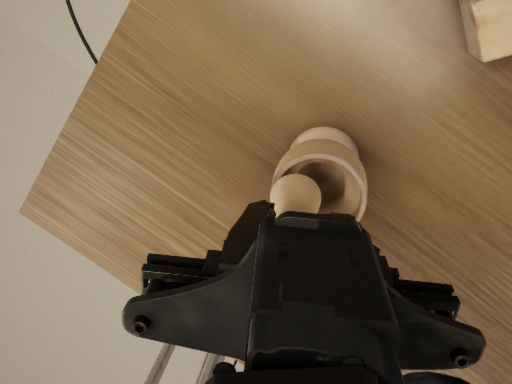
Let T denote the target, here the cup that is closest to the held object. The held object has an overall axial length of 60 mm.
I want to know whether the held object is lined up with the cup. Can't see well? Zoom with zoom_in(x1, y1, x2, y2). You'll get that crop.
zoom_in(180, 80, 400, 300)
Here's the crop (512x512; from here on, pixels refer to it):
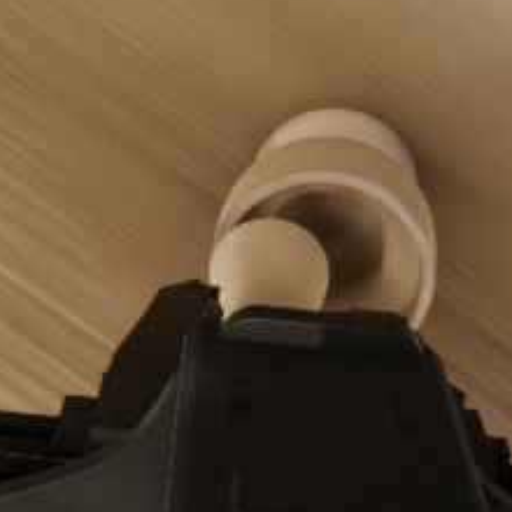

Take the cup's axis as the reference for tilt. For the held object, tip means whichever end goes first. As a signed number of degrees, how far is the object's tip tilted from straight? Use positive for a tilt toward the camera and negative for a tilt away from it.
-4°

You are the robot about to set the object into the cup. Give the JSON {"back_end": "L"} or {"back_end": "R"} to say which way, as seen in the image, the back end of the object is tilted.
{"back_end": "R"}

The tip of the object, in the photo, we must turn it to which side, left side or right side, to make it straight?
right
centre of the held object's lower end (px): [268, 274]
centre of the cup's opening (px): [320, 277]
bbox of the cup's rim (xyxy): [220, 183, 422, 365]
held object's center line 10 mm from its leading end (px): [269, 292]
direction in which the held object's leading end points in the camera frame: [0.07, -0.35, 0.93]
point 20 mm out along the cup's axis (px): [314, 318]
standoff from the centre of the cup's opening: 3.6 mm
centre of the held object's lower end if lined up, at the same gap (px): [319, 284]
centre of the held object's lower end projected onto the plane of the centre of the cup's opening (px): [270, 267]
